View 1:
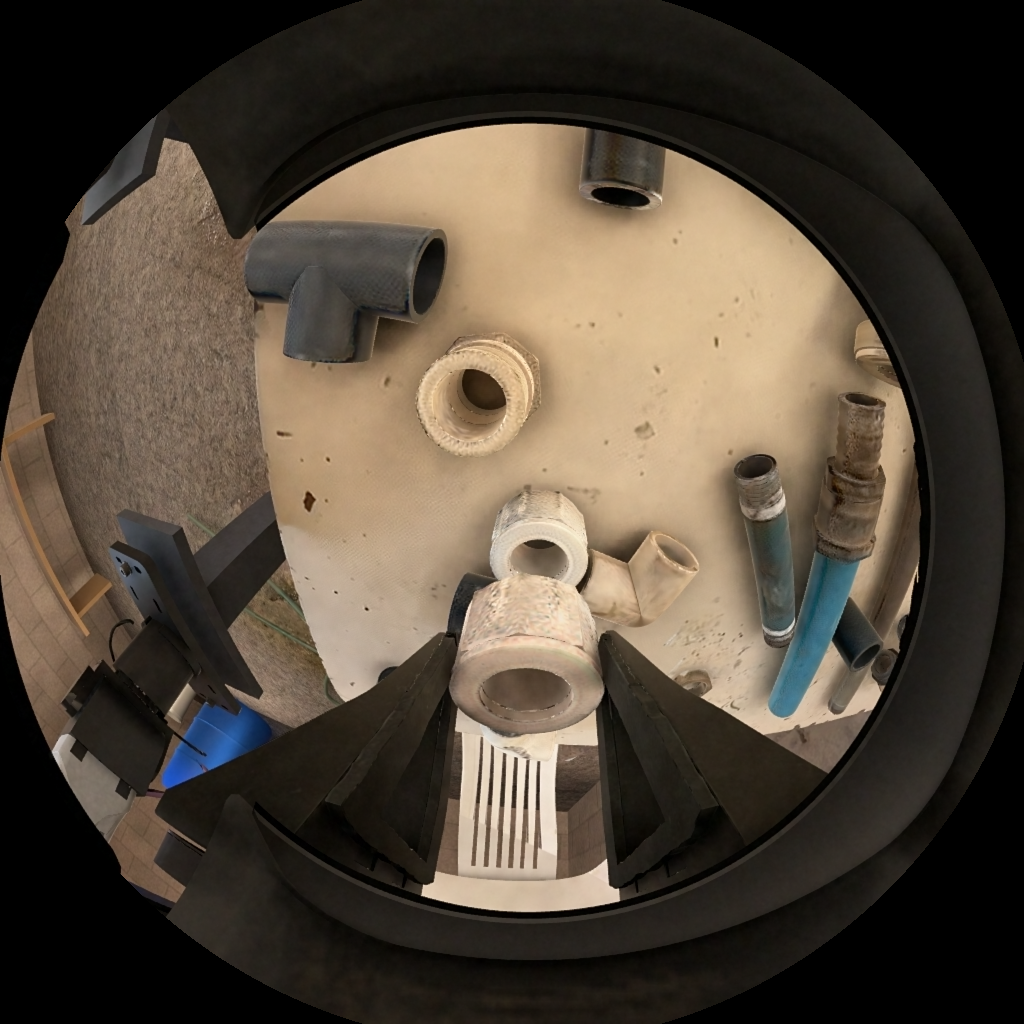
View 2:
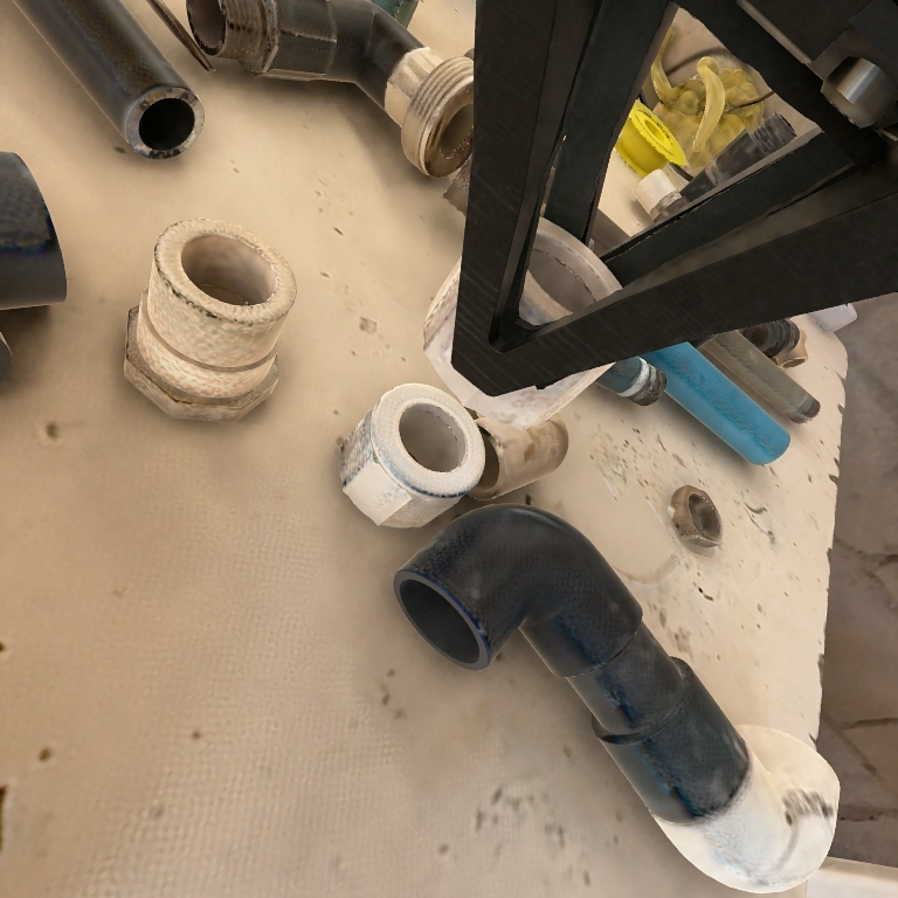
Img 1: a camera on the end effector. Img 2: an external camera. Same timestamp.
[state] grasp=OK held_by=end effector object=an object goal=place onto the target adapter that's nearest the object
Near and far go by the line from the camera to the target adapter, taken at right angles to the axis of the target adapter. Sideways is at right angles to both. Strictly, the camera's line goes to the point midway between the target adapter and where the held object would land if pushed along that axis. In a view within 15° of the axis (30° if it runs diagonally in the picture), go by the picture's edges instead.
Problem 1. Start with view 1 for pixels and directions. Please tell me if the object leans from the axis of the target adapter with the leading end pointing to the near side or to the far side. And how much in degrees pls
far side, 4 deg

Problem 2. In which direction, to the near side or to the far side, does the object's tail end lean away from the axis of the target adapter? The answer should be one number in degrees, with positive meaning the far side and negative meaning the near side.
-4

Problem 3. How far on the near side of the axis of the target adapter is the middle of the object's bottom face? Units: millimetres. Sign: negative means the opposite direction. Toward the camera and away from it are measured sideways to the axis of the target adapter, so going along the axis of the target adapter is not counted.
4

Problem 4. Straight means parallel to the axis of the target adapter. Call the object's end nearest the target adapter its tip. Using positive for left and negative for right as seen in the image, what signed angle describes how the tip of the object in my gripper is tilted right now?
2°

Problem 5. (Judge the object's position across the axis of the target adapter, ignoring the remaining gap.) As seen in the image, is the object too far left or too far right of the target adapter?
Too far left

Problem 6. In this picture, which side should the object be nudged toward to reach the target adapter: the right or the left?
It should be nudged toward the right.

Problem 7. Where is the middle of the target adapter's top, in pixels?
(538, 564)

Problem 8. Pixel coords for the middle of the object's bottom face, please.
(528, 625)

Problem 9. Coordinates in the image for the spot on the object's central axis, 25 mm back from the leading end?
(526, 691)

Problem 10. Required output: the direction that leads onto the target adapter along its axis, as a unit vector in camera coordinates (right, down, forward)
[0.08, -0.49, 0.87]

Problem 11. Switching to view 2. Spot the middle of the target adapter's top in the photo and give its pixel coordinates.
(433, 436)

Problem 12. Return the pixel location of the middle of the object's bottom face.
(493, 361)

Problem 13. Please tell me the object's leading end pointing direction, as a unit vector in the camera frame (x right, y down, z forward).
[-0.49, 0.50, 0.71]

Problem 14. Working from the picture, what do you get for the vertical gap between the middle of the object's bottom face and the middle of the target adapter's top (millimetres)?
36 mm

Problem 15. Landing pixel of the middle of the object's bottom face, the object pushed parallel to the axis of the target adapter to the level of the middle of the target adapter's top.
(420, 431)

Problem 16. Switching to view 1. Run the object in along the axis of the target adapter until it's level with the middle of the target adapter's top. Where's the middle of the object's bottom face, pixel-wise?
(533, 555)
